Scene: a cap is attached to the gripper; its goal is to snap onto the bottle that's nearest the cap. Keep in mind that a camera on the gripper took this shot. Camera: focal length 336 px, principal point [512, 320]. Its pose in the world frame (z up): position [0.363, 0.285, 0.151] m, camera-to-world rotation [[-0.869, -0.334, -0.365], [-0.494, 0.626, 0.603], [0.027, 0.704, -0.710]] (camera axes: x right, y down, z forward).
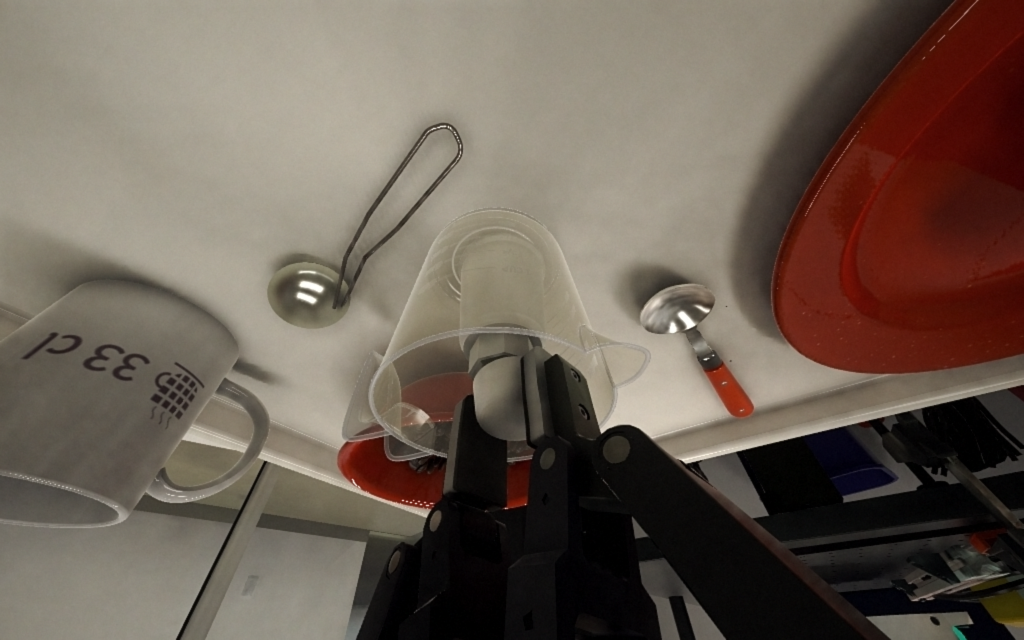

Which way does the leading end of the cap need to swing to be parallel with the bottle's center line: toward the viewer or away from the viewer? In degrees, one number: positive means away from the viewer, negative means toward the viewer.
-6.9

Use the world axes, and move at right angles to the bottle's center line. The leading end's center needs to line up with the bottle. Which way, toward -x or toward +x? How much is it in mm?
6.0 mm +x

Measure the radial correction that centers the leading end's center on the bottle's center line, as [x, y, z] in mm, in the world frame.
[6.0, -1.5, 0.0]

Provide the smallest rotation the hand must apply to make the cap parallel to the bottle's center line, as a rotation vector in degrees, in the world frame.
[-6, -3, 0]

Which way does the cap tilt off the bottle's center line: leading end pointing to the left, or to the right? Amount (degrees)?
0.7° left

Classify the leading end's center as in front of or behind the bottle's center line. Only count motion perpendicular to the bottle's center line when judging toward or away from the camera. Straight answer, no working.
Behind

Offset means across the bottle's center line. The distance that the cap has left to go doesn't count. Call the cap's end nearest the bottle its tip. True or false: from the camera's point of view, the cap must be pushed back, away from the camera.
False
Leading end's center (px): [514, 386]
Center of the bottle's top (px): [503, 374]
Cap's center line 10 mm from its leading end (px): [516, 407]
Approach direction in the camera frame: [-0.03, -0.70, 0.71]
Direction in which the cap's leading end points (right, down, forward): [-0.04, -0.61, 0.79]
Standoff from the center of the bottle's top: 2.7 mm
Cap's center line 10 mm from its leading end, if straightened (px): [515, 409]
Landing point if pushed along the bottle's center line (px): [514, 380]
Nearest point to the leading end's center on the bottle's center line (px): [503, 380]
